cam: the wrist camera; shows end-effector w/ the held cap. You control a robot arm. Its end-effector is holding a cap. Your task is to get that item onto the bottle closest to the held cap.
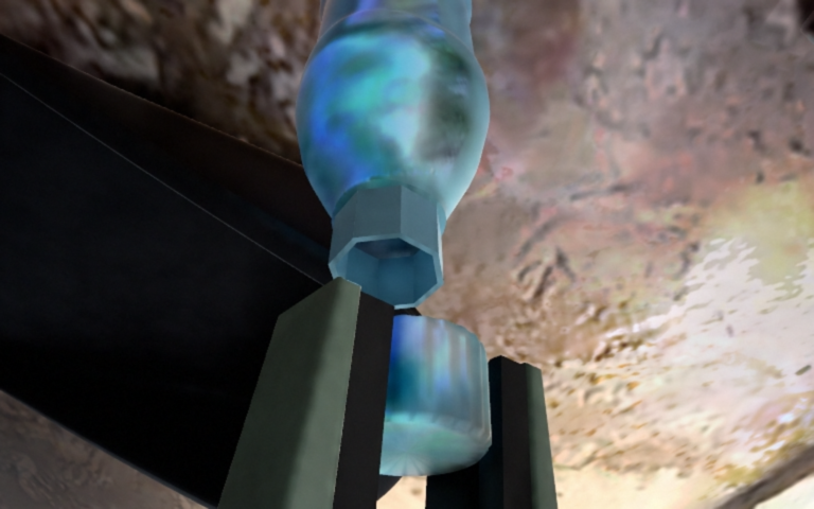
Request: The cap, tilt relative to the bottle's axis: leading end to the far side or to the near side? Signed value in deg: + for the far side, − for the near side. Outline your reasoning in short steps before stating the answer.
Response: Leading end at [408, 355]
10 mm back along its center line: [407, 401]
If it were straight, that would be at [407, 398]
The difference has a component of 3.4 px to the far side
At about 2.76 px/mm, that's 3.4 / 2.76 = 1.2 mm
Its back end leans asin(1.2 / 10) = 7° that way, so its leading end points to the near side
Final answer: -7

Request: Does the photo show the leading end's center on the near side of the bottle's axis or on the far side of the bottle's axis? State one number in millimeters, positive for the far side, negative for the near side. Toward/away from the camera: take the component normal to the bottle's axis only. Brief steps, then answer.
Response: Leading end at [408, 355], bottle at [386, 274]
Gap along the axis ≈ 21.0 mm
Pushed straight on, it lands at [408, 279]
Its miss has a component of 4.1 px to the far side
Scale that way ≈ 2.98 px/mm
Offset = 4.1 / 2.98 = 1.4 mm
Final answer: 1.4
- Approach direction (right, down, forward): [0.01, -0.71, 0.70]
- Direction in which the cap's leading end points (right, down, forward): [0.02, -0.79, 0.61]
